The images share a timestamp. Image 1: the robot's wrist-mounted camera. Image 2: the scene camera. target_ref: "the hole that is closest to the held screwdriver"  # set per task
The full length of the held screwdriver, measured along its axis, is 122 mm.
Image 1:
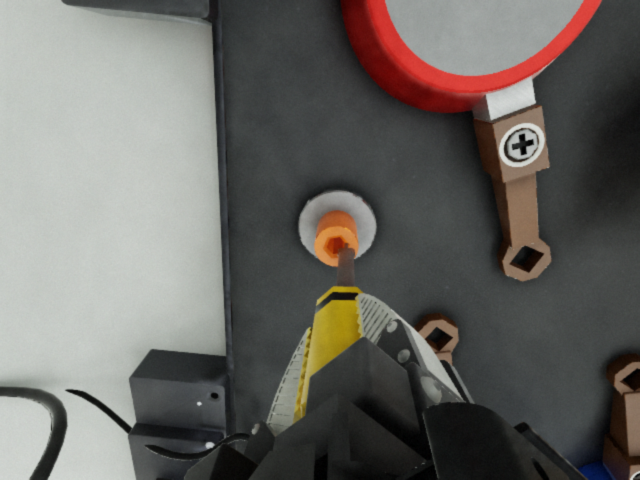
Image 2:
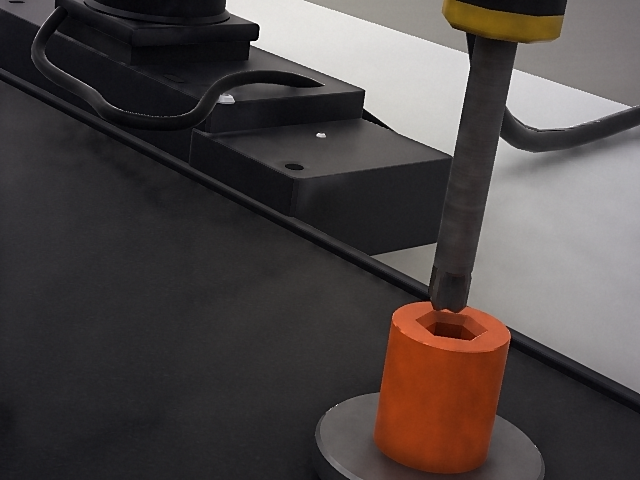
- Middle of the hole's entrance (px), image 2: [451, 325]
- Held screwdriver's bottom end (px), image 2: [445, 307]
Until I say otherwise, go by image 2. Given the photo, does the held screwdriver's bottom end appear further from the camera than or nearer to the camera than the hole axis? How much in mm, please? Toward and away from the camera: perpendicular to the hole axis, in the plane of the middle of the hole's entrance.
Nearer, 6.0 mm
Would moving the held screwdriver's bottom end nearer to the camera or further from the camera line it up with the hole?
Further
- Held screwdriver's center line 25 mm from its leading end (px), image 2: [465, 204]
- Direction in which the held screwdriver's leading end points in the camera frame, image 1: [0.08, -0.39, 0.92]
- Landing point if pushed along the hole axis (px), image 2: [440, 333]
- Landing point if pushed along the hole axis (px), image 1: [346, 244]
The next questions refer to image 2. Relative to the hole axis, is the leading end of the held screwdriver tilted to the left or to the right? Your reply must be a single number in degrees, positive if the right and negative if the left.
-1
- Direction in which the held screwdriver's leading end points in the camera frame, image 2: [-0.15, 0.93, 0.33]
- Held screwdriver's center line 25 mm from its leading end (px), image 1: [345, 267]
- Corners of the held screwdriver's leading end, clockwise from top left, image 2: [427, 299], [459, 303], [463, 315], [430, 311]
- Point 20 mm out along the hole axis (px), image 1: [335, 261]
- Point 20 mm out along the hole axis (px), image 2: [465, 245]
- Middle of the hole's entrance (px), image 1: [336, 247]
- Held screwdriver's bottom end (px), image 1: [346, 249]
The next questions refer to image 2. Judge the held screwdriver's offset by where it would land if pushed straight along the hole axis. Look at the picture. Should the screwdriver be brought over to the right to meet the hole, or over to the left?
right
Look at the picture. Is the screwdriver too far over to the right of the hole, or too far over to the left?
left
